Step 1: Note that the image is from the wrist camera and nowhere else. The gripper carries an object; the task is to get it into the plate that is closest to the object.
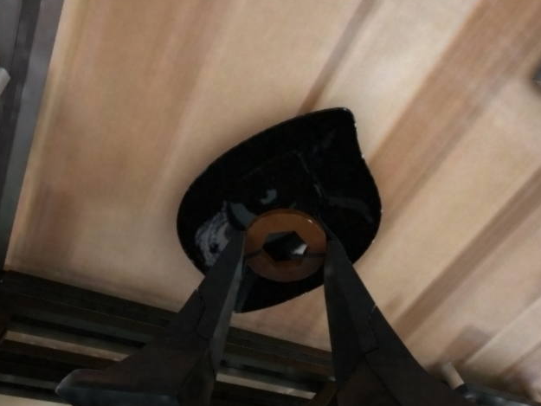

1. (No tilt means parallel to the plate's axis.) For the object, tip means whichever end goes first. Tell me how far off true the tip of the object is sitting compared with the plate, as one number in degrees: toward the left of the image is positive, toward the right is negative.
-9°
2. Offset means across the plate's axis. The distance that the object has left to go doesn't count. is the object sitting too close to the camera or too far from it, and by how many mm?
too far from the camera, 6.8 mm
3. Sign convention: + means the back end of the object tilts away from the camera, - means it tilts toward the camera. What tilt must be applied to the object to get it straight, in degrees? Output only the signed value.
+2
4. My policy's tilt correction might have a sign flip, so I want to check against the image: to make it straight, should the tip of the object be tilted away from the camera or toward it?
The tip should be tilted toward the camera.
